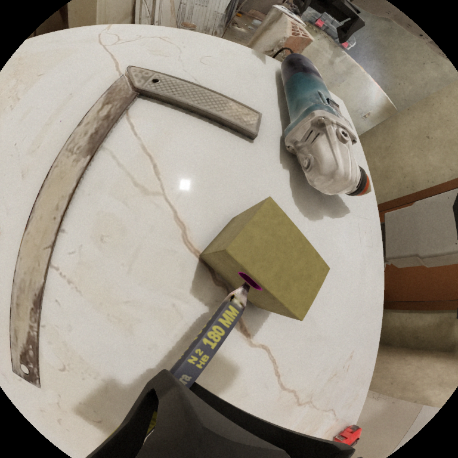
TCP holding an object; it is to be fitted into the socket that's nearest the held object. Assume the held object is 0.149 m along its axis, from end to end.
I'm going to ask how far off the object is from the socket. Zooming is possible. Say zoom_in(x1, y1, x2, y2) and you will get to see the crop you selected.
zoom_in(170, 260, 280, 370)
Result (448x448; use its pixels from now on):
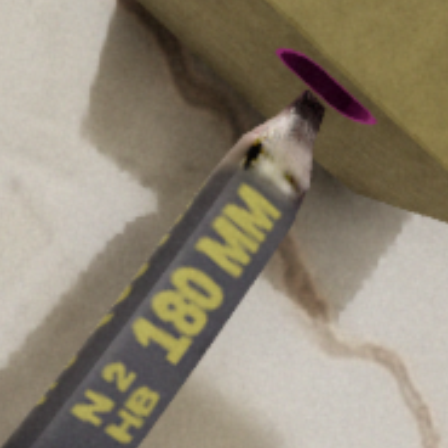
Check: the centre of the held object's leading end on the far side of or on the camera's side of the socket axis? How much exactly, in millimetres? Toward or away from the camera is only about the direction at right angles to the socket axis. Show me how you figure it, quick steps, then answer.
Leading end at (315, 99), socket at (325, 87)
Gap along the axis ≈ 1.5 mm
Pushed straight in, it lands at (320, 92)
Its miss has a component of 6.7 px away from the camera
Scale that way ≈ 1.68 px/mm
Offset = 6.7 / 1.68 = 4.0 mm
Final answer: far side, 4.0 mm
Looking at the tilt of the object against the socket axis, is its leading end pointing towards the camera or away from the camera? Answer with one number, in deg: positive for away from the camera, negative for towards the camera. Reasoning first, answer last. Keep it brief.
If it were straight, the object would be seen about 77° from end-on
It's seen about 61° from end-on
Its rear end leans 77 - 61 = 16° towards the camera, so its leading end points away from the camera
Final answer: 16
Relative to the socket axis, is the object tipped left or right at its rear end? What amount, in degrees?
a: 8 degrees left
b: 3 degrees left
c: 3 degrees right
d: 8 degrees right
c
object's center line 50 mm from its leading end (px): (118, 381)
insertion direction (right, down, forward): [0.61, -0.69, 0.39]
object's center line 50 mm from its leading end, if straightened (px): (103, 363)
